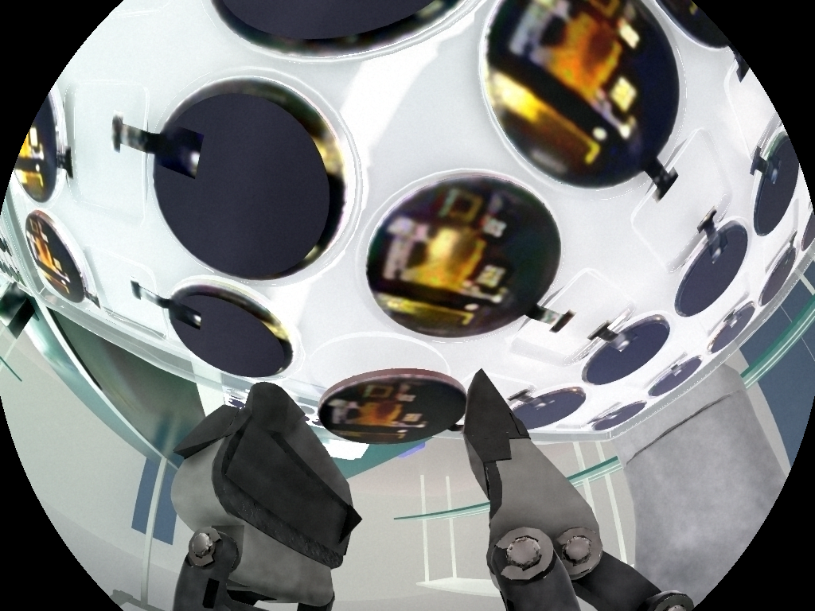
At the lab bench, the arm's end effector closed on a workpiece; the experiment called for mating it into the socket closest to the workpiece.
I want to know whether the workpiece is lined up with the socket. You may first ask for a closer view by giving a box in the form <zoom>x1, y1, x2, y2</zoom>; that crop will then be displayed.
<zoom>190, 220, 480, 510</zoom>
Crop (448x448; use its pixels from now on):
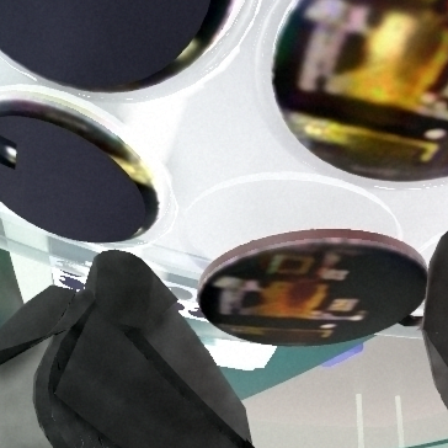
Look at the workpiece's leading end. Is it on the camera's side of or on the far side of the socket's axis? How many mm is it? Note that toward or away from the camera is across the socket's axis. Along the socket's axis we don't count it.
camera's side, 3.9 mm
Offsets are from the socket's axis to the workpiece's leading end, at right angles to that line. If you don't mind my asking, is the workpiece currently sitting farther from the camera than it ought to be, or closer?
closer
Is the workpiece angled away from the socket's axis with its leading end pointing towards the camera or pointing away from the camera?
away
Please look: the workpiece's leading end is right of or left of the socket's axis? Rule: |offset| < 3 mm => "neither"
right
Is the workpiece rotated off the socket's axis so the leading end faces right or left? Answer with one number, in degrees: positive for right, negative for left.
-5
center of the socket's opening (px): (290,249)
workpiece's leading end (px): (314,292)
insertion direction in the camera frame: [-0.03, -0.70, 0.71]
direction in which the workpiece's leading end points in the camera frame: [-0.12, -0.66, 0.74]
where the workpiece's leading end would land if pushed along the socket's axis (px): (314,241)
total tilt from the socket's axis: 6°
